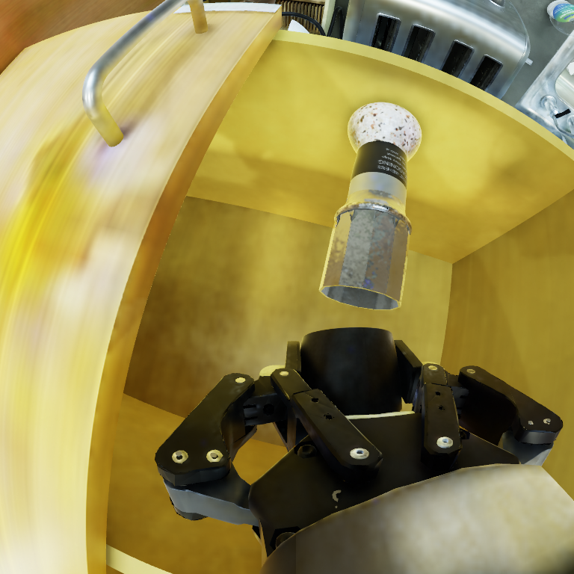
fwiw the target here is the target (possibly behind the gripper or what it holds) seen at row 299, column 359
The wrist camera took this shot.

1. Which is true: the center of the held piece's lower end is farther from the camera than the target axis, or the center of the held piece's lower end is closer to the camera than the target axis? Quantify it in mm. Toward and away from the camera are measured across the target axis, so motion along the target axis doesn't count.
Can't tell exactly from this view: somewhere between 12 mm closer and 0 mm. I'd look again from closer, or from another side.
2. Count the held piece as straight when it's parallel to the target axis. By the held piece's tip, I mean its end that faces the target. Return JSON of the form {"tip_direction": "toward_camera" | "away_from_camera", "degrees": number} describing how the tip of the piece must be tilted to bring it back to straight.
{"tip_direction": "toward_camera", "degrees": 4.9}
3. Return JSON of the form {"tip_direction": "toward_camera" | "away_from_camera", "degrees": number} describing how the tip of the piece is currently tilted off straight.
{"tip_direction": "away_from_camera", "degrees": 4.9}
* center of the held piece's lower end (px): (347, 336)
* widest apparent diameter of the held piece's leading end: 91 px
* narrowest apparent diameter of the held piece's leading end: 17 px
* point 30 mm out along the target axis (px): (349, 348)
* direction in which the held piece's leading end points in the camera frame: [0.01, -0.94, 0.35]
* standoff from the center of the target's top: 24 mm
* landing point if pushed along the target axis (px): (355, 296)
